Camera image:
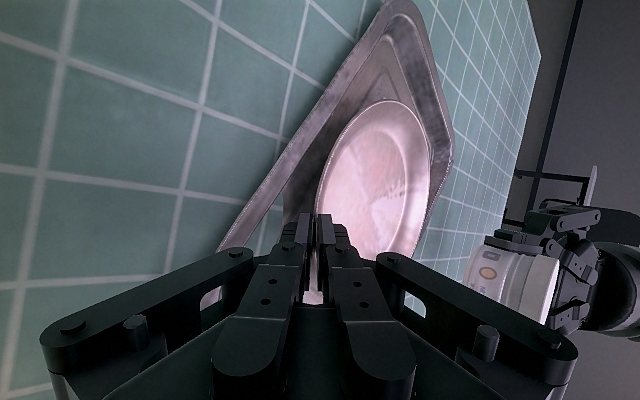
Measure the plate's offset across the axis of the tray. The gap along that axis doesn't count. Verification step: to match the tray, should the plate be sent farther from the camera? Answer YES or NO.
YES
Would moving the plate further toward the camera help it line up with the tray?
No
